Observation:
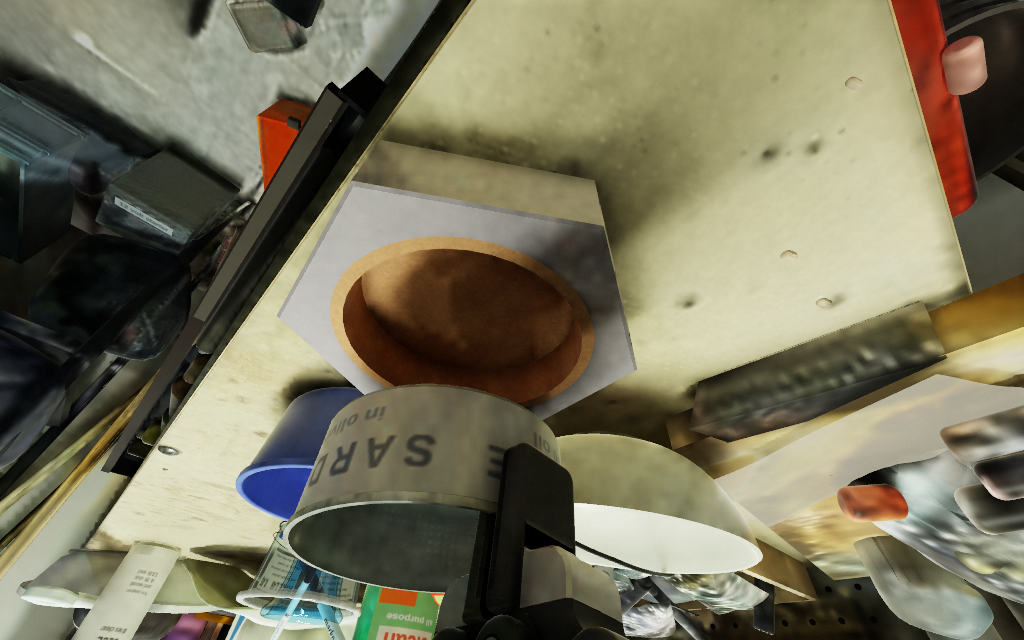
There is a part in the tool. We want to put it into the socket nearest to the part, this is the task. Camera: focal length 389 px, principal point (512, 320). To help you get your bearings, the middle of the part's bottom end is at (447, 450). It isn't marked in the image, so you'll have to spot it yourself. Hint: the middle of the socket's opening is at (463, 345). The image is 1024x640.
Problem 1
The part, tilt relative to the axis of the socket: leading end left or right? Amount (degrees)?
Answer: left, 1°
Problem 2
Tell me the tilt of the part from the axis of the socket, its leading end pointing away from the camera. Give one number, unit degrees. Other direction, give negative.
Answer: +3
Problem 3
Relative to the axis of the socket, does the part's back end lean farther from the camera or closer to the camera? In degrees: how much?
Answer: closer, 3°
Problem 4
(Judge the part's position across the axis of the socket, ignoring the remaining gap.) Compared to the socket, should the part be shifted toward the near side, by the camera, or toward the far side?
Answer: Toward the near side, 29.7 mm.
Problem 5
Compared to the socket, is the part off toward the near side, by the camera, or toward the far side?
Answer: Toward the far side, 29.7 mm.
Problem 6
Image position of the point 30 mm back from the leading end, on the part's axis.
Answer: (433, 540)
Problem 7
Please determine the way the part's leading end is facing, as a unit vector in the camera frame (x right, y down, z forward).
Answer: [0.02, -0.68, 0.73]
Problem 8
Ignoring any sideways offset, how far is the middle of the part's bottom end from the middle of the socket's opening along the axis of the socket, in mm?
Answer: 25.7 mm
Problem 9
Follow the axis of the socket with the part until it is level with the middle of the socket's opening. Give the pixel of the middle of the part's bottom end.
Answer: (457, 390)
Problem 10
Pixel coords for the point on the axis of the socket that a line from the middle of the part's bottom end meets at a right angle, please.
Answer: (451, 408)
